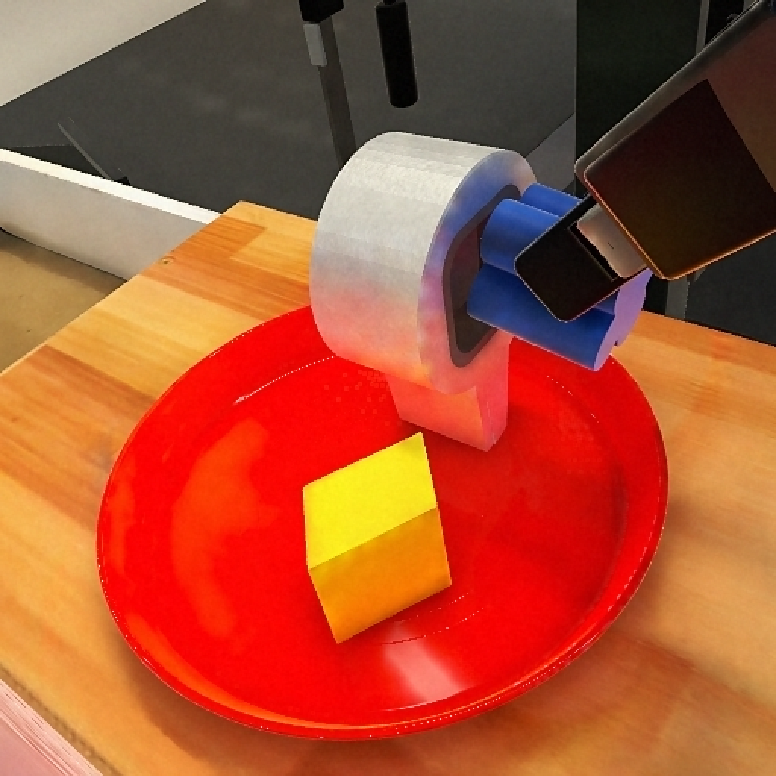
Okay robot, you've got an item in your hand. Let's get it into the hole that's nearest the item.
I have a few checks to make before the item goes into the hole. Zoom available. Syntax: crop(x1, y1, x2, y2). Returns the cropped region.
crop(300, 10, 710, 420)
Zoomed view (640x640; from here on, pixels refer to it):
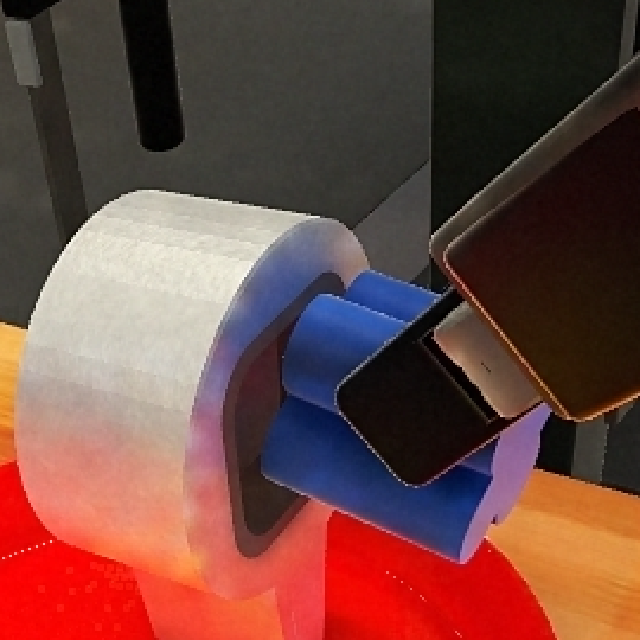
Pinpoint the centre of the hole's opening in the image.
[292, 417]
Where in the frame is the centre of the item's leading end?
[318, 374]
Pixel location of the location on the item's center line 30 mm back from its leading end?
[469, 434]
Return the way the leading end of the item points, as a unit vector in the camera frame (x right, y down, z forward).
[-0.82, -0.42, 0.39]
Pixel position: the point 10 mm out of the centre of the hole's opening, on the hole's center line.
[339, 429]
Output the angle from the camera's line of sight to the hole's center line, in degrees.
64 degrees
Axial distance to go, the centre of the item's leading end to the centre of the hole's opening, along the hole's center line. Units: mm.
4.7 mm
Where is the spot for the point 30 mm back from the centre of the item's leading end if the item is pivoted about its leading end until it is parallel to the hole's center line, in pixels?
[473, 411]
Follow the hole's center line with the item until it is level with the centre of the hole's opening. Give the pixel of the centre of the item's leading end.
[295, 369]
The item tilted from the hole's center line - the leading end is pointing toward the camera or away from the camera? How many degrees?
Toward, 5 degrees
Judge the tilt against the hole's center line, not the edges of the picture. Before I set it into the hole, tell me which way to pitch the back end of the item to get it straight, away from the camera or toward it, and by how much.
Toward the camera by 5°
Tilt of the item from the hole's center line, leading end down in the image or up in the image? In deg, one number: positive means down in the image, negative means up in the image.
-8
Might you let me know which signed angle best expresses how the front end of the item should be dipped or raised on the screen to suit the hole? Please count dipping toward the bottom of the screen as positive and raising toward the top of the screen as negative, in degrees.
+8°
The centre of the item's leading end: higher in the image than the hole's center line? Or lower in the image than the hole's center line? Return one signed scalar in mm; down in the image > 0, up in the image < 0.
-8.8
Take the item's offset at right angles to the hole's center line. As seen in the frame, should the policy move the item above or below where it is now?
Below
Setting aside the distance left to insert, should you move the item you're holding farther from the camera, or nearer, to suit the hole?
Farther
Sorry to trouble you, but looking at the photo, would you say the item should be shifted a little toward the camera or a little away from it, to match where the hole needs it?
away
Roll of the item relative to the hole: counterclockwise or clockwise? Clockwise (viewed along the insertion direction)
Clockwise
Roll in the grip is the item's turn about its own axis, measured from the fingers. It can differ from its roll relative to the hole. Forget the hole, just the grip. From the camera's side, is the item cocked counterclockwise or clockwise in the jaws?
clockwise
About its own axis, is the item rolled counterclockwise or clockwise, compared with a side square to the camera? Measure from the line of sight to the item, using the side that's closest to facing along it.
Counterclockwise
